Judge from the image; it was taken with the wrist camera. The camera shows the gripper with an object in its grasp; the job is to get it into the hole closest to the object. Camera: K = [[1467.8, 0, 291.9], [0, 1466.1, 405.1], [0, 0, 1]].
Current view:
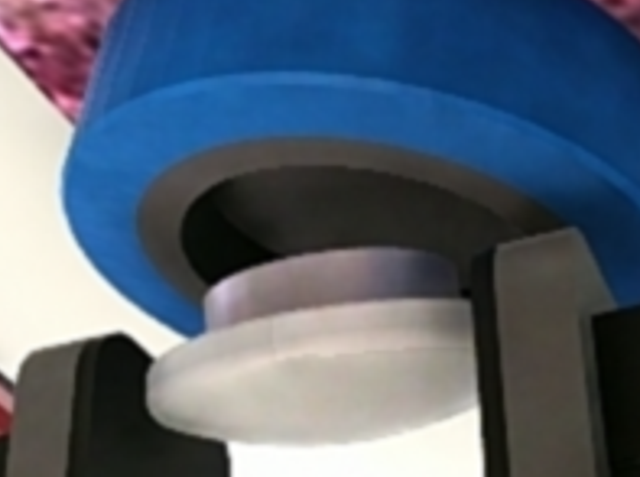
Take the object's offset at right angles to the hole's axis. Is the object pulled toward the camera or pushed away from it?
pulled
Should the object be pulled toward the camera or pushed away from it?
pushed
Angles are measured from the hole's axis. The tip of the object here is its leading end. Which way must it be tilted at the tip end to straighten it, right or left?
right
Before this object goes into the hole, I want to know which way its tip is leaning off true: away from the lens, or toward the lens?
Toward the lens
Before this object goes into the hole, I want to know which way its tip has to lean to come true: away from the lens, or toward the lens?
Away from the lens
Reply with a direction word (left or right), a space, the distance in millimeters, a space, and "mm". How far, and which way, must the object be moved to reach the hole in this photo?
right 2.4 mm
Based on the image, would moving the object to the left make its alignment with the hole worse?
Yes
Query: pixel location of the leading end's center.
(330, 289)
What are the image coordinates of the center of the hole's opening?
(365, 272)
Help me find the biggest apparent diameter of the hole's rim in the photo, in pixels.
382
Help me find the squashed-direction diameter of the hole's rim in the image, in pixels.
181
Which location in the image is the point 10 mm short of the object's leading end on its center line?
(346, 417)
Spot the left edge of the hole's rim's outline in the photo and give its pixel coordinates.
(179, 234)
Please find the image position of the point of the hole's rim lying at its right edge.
(552, 310)
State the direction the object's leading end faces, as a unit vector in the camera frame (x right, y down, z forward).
[-0.12, -0.97, 0.20]
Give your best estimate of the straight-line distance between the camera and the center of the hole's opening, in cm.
11.8 cm
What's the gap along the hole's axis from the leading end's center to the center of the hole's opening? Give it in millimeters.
4.6 mm
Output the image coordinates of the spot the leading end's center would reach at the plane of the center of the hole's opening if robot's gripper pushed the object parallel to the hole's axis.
(341, 236)
